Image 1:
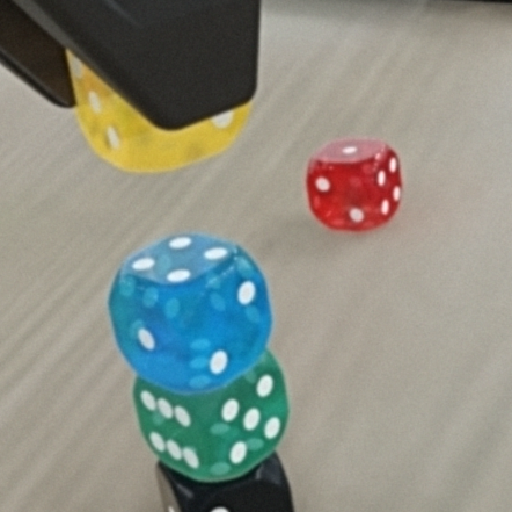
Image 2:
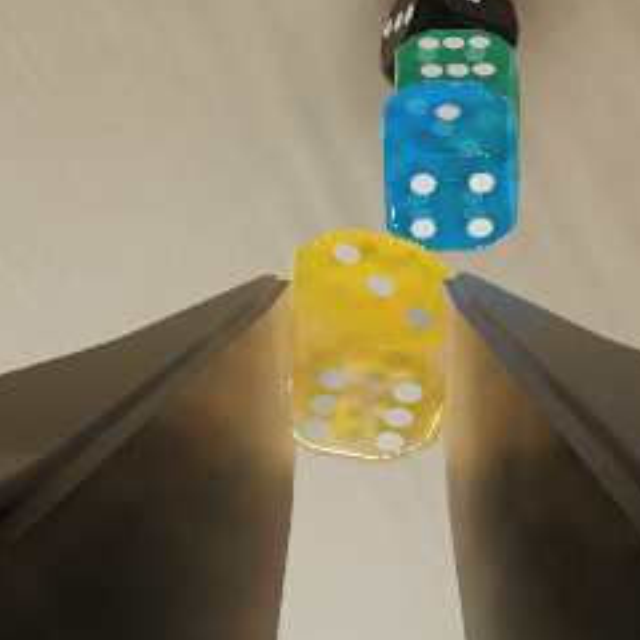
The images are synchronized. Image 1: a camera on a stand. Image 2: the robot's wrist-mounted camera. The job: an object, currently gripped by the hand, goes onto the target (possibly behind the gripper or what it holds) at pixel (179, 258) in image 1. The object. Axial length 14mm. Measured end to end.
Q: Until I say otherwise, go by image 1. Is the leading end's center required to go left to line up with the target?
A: Yes
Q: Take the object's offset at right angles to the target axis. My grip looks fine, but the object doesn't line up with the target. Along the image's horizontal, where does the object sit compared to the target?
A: To the right of it.
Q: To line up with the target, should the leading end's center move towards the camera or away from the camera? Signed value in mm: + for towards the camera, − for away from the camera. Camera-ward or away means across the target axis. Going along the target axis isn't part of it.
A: -11.0
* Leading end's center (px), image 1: (168, 146)
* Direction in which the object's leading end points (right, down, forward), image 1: [0.18, 0.91, 0.36]
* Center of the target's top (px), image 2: (452, 206)
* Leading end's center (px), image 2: (362, 285)
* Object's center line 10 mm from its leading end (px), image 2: (361, 372)
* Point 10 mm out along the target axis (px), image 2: (460, 272)
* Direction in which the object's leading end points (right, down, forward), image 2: [0.05, -0.54, 0.84]
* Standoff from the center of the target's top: 17.9 mm
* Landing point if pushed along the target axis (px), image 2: (360, 162)
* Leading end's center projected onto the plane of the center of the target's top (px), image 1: (199, 300)
